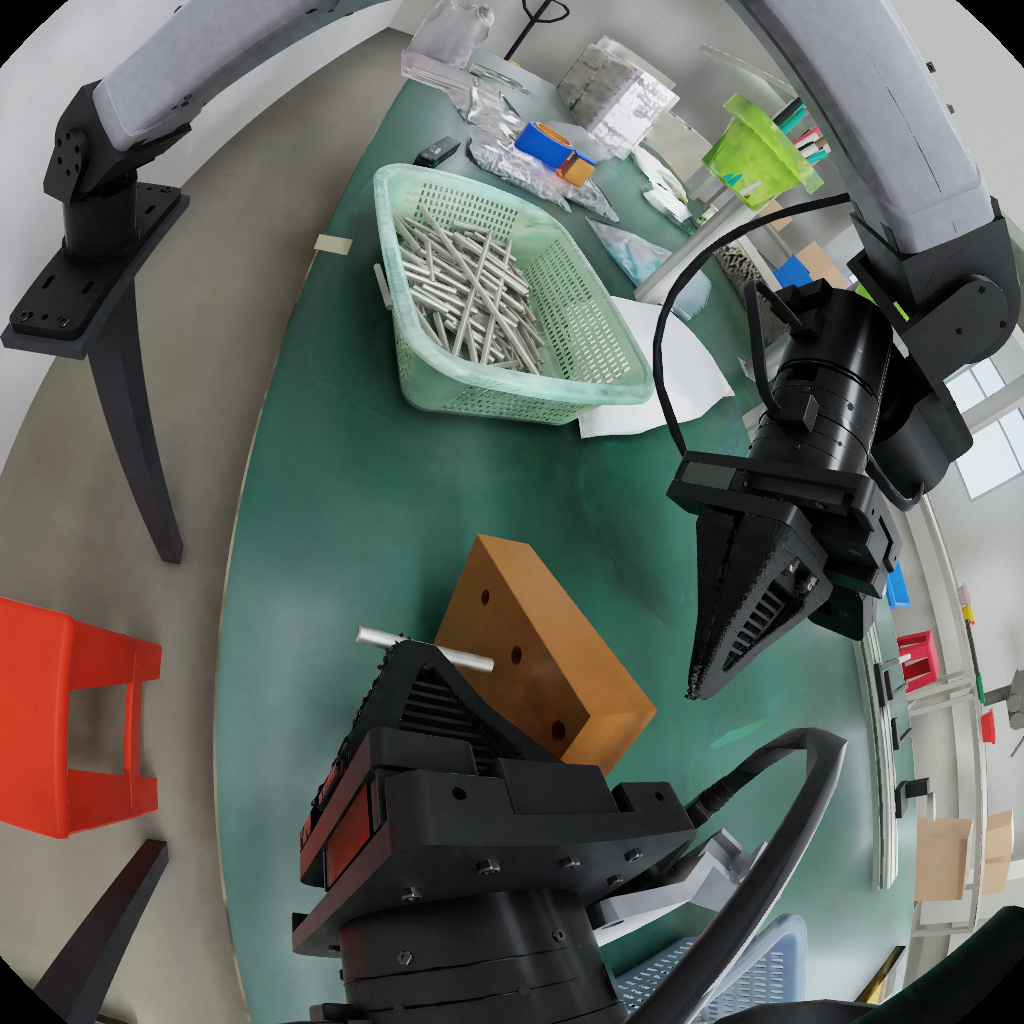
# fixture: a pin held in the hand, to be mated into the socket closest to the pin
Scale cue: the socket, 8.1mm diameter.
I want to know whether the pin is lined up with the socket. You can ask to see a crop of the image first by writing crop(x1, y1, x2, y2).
crop(410, 590, 540, 720)
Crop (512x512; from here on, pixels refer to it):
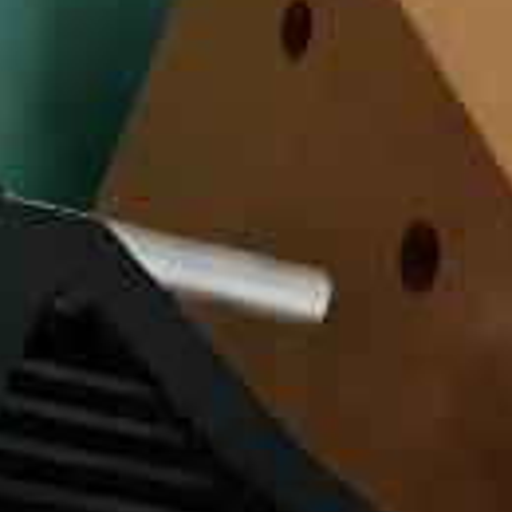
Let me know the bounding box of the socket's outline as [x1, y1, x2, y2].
[398, 218, 439, 295]
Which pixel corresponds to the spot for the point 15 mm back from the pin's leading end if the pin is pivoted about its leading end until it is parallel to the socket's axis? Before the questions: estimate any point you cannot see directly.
(182, 289)
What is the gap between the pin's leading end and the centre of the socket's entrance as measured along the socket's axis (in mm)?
8.9 mm
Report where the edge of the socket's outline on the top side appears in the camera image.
(421, 217)
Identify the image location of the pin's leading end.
(318, 299)
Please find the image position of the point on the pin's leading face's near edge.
(333, 300)
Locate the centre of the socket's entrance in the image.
(418, 257)
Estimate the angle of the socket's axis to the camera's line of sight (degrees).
59°
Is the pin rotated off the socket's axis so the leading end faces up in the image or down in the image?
down
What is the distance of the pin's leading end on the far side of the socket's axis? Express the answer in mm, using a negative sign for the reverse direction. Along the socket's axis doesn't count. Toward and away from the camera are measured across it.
4.2
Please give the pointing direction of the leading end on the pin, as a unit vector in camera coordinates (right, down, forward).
[0.84, 0.33, 0.43]
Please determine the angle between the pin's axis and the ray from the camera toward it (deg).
61°
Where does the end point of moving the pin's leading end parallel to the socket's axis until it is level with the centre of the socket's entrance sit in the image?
(394, 303)
